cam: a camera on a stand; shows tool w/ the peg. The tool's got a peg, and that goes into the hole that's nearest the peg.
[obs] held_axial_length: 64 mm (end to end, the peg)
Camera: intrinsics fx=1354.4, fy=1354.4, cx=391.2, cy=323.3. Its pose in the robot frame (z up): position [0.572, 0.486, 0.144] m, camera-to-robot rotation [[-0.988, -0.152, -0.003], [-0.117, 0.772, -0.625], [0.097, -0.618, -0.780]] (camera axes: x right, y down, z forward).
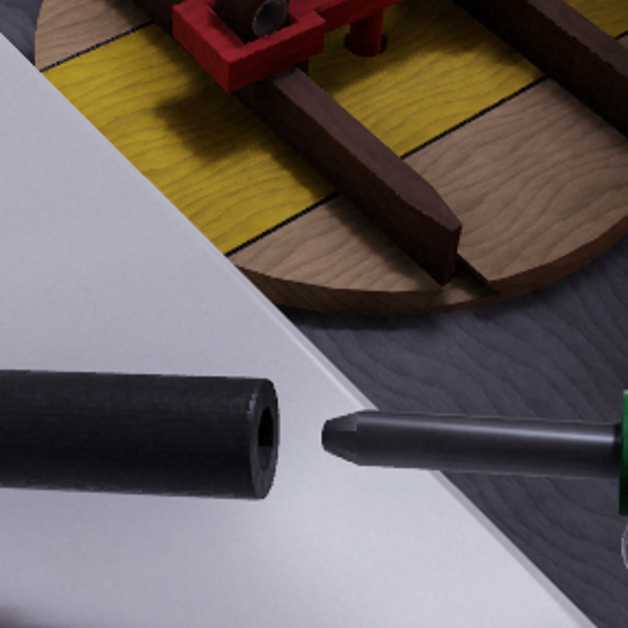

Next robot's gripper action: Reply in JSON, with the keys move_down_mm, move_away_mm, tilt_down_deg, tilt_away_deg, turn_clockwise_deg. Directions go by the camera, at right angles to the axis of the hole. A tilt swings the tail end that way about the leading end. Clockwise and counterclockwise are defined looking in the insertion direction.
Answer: {"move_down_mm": 0.8, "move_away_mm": -5.7, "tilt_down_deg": -1, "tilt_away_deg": 0, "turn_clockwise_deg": 0}
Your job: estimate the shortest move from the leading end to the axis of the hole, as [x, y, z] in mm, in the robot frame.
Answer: [0.9, 3.9, 4.2]
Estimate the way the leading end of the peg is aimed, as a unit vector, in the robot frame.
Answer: [0.98, -0.02, -0.19]
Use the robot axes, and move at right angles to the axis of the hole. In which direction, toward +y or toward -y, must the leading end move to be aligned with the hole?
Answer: +y
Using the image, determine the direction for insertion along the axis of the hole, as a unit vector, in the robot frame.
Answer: [0.98, 0.00, -0.20]
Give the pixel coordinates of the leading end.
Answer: (324, 435)
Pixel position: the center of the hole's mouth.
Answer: (265, 439)
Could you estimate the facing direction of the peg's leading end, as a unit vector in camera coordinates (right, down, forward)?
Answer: [-0.99, -0.04, 0.16]
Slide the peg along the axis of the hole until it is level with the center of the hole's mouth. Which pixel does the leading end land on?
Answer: (276, 433)
